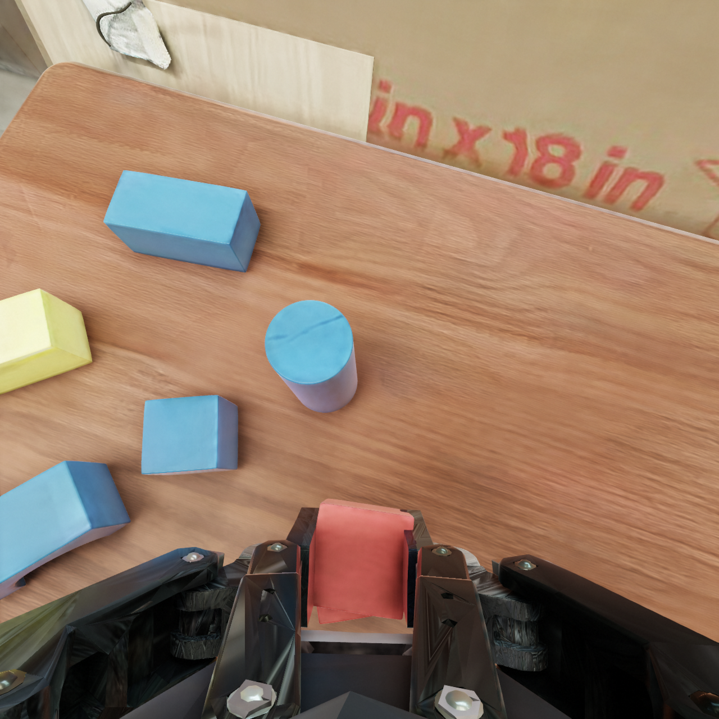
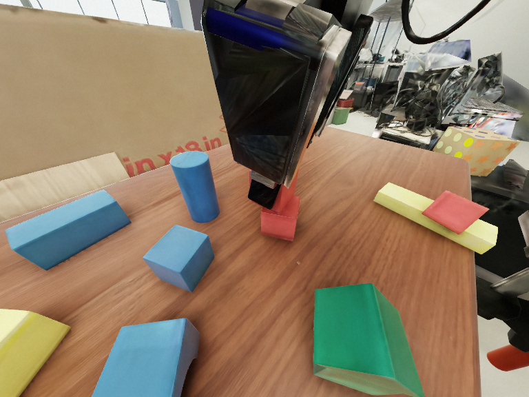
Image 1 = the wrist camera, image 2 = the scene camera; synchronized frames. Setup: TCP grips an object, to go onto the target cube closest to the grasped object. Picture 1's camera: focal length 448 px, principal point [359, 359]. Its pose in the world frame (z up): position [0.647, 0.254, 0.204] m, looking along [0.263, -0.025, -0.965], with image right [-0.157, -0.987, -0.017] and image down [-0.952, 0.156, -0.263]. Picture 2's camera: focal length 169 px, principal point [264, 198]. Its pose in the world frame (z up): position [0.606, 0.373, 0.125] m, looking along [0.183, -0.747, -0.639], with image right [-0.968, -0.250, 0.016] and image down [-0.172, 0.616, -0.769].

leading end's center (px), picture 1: [360, 544]
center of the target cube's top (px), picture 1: [353, 573]
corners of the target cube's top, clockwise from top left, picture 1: [307, 535], [386, 522], [400, 612], [318, 626]
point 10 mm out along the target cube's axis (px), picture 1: [352, 579]
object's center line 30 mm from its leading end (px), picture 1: [360, 561]
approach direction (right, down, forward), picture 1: [0.02, 0.26, 0.96]
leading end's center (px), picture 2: [272, 198]
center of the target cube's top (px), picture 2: [281, 203]
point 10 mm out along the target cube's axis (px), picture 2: [282, 194]
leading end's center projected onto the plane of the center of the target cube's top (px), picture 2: [272, 198]
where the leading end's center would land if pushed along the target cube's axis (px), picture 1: [360, 544]
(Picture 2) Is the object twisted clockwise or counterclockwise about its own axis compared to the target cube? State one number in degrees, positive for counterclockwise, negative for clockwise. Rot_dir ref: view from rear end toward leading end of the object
-17.5
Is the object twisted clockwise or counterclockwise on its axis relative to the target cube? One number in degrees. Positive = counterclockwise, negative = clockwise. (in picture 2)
-17.5
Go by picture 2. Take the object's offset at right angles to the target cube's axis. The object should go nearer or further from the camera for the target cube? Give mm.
Nearer, 5.3 mm.
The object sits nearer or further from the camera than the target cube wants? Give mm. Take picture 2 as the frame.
Further, 5.3 mm.
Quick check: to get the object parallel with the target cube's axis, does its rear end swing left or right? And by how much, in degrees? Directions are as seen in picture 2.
left, 1.8°
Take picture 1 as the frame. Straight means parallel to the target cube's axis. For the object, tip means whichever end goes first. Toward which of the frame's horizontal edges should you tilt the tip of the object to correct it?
Toward the bottom edge
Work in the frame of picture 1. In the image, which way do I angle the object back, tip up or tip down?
Tip down
